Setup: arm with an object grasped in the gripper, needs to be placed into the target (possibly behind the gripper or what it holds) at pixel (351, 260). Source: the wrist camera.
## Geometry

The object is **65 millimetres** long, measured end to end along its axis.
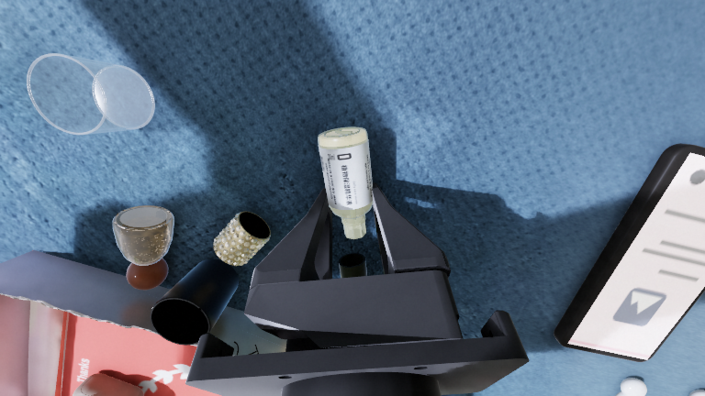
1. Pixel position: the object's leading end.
(355, 233)
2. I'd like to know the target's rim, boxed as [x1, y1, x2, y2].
[340, 254, 363, 266]
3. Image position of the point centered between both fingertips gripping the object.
(350, 192)
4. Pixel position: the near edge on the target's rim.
(352, 266)
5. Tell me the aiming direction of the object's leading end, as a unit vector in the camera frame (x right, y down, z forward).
[0.12, 0.90, 0.42]
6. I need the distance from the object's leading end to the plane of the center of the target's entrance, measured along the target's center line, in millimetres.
20 mm
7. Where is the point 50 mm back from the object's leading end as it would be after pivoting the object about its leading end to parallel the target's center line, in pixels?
(345, 155)
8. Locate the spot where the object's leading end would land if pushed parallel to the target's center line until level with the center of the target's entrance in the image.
(358, 260)
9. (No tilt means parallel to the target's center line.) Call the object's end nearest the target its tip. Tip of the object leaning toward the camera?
No
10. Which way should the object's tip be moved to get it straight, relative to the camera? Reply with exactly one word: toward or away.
toward
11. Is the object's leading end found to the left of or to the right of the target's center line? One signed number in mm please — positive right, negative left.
5
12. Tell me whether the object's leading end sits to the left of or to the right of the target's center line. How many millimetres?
Right, 5 mm
